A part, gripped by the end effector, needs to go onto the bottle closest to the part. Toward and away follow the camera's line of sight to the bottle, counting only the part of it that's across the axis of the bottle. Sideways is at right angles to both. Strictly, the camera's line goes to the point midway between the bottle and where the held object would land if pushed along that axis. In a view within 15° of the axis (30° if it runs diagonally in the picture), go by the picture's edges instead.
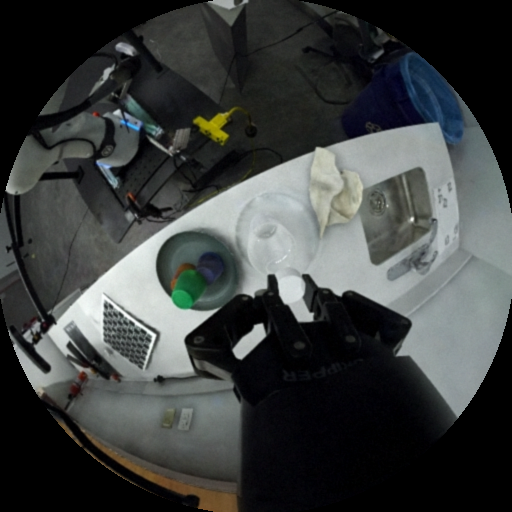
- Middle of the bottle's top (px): [276, 264]
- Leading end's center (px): [287, 280]
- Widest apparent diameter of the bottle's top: 28 px
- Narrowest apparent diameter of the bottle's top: 25 px
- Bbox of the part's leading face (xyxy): [272, 267, 301, 293]
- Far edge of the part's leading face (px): [291, 292]
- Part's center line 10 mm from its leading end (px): [288, 286]
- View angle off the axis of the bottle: 23.2°
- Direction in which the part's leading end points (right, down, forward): [-0.01, -0.35, 0.94]

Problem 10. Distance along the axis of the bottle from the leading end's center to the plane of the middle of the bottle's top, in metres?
Can't tell exactly from this far: about 0.0350 to 0.0570 m. A closer look would settle it.
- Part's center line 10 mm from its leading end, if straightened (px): [288, 285]
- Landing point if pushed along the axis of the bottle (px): [281, 266]

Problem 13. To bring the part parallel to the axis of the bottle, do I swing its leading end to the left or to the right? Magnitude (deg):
0.6° left

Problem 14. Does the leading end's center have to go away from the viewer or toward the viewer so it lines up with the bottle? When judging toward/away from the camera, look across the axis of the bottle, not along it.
Toward

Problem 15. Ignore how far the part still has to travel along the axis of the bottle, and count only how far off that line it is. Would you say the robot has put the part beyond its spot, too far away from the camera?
Yes

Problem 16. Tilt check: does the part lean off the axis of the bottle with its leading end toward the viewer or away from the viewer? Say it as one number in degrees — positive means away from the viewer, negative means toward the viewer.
-0.8
